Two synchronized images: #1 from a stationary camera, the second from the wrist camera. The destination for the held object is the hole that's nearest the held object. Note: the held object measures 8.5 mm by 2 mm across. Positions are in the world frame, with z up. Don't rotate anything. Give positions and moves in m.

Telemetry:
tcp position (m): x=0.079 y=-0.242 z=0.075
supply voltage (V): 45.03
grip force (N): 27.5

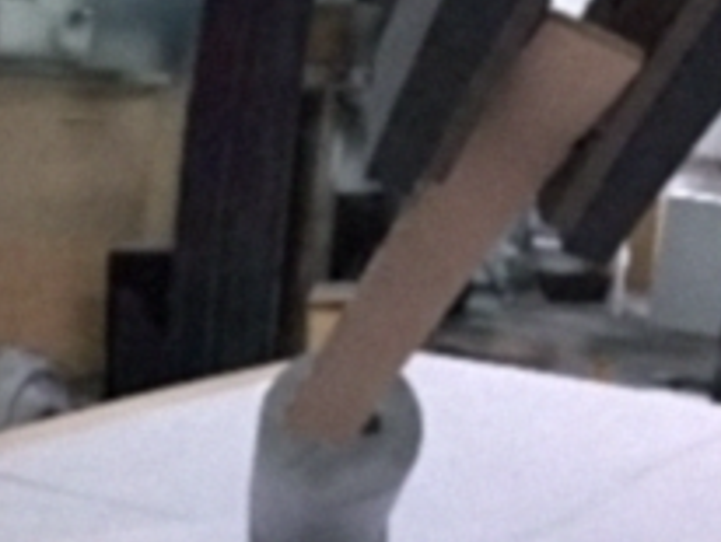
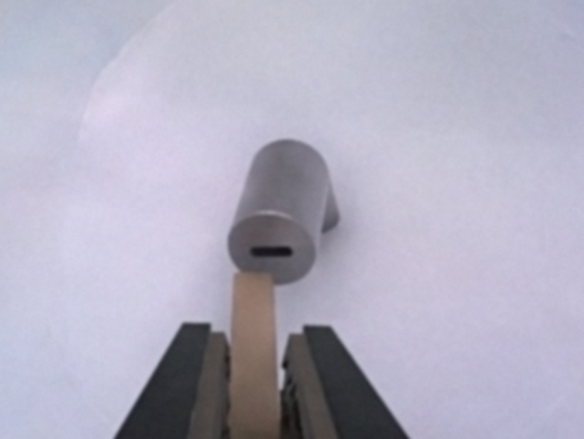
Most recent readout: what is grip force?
27.5 N
